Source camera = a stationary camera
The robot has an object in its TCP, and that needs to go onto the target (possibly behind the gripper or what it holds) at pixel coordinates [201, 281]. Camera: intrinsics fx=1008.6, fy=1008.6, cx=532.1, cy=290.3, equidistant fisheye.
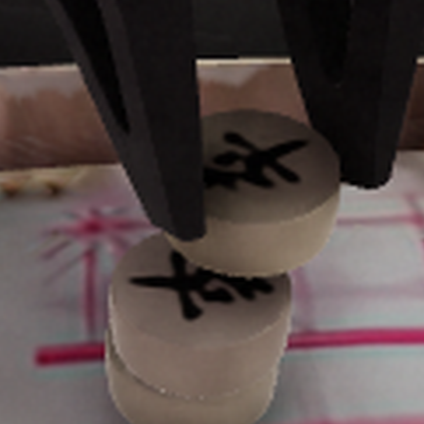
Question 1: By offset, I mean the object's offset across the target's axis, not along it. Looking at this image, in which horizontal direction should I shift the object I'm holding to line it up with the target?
To the left.
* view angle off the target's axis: 48°
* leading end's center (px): [247, 216]

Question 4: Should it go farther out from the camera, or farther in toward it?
Farther in toward the camera, 11.1 mm.

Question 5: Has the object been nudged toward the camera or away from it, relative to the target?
Away from it

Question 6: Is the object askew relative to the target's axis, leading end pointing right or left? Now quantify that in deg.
0°

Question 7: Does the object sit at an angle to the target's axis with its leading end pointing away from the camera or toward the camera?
away
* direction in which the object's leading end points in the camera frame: [-0.25, 0.69, 0.68]
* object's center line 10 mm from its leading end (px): [251, 164]
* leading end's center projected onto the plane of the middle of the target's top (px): [246, 233]
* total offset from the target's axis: 12.8 mm
